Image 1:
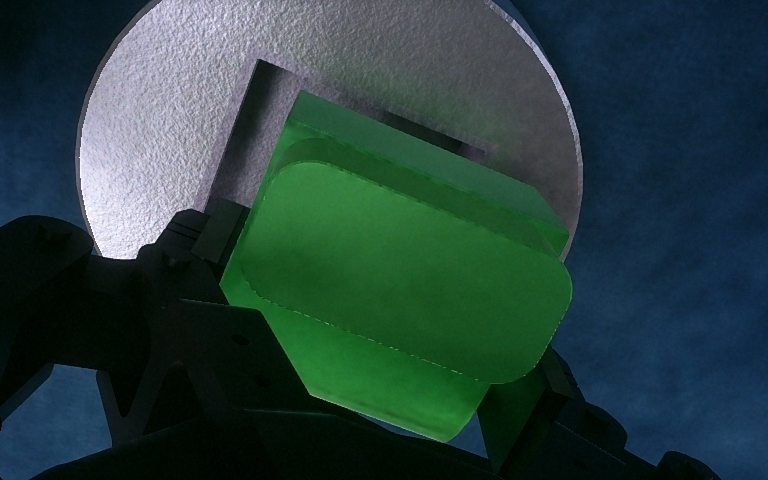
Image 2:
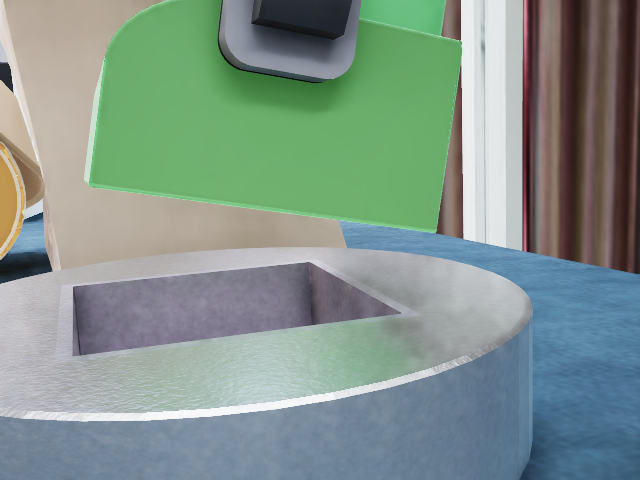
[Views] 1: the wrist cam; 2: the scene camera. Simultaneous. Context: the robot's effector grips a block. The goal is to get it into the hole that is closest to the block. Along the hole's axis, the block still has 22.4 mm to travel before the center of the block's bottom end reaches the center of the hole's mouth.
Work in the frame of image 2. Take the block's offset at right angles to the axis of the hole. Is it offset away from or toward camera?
Toward
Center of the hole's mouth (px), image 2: [218, 298]
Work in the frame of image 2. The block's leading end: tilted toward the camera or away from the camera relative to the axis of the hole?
Toward
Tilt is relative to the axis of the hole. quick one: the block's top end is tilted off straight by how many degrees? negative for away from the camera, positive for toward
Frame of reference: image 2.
-5°
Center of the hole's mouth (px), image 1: [329, 205]
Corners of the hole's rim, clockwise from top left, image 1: [257, 57], [485, 151], [389, 327], [185, 255]
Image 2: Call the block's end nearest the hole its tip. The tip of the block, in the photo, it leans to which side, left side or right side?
left
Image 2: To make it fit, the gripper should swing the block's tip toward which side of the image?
Right
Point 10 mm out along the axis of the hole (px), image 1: [327, 223]
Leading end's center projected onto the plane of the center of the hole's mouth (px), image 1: [372, 208]
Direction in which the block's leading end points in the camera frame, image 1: [-0.03, -0.33, 0.95]
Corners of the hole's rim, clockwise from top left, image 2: [72, 286], [309, 261], [402, 313], [72, 356]
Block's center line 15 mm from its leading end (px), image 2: [248, 134]
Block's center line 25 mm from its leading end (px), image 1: [372, 289]
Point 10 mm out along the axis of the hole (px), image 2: [215, 255]
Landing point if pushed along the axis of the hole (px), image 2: [245, 307]
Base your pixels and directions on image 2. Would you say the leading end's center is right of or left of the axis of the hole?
Right
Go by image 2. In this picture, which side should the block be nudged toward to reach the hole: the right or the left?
It should be nudged toward the left.
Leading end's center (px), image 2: [238, 204]
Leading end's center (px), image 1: [370, 251]
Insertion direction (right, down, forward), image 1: [0.01, -0.52, 0.86]
